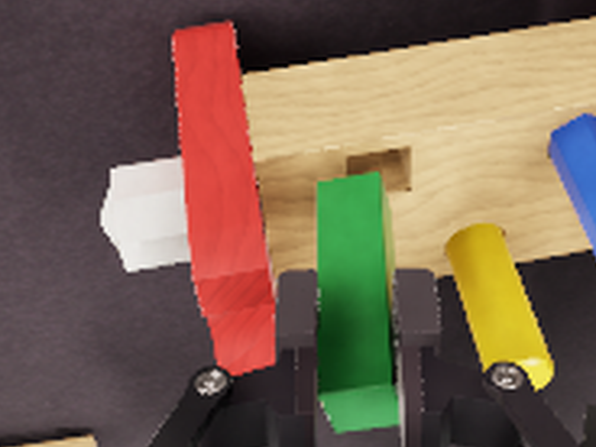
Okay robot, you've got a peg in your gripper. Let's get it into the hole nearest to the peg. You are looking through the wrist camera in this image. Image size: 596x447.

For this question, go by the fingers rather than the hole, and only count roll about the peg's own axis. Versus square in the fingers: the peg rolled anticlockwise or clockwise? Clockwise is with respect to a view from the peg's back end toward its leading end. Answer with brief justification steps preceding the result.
Across its leading end, its midline runs from (322, 200) to (386, 189)
Square in the fingers, that would run from (322, 195) to (386, 194)
So it's rolled about 13° anticlockwise
Answer: Anticlockwise
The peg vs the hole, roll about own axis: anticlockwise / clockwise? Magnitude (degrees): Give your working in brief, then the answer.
Across its leading end, its midline runs from (322, 200) to (386, 189)
Matched to the hole, that would run from (322, 196) to (386, 193)
So it's rolled about 10° anticlockwise
Answer: 10° anticlockwise
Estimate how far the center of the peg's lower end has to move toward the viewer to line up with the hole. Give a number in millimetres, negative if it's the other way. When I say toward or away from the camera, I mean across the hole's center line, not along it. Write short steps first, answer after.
Leading end at (354, 194), hole at (379, 174)
Gap along the axis ≈ 6.4 mm
Pushed straight in, it lands at (349, 174)
Its miss has a component of 7.4 px toward the viewer
Scale that way ≈ 2.77 px/mm
Offset = 7.4 / 2.77 = 2.7 mm
Answer: -2.7
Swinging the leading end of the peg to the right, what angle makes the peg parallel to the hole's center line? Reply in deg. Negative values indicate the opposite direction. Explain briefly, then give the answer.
Leading end at (354, 194)
50 mm back along its center line: (362, 392)
If it were straight, that would be at (402, 388)
The difference has a component of 39.4 px to the left
At about 5.18 px/mm, that's 39.4 / 5.18 = 7.6 mm
Its back end leans asin(7.6 / 50) = 9° that way, so its leading end points to the right
Answer: -9
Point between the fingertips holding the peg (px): (355, 305)
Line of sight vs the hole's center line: 49°
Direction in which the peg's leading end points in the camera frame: [-0.01, -0.67, 0.74]
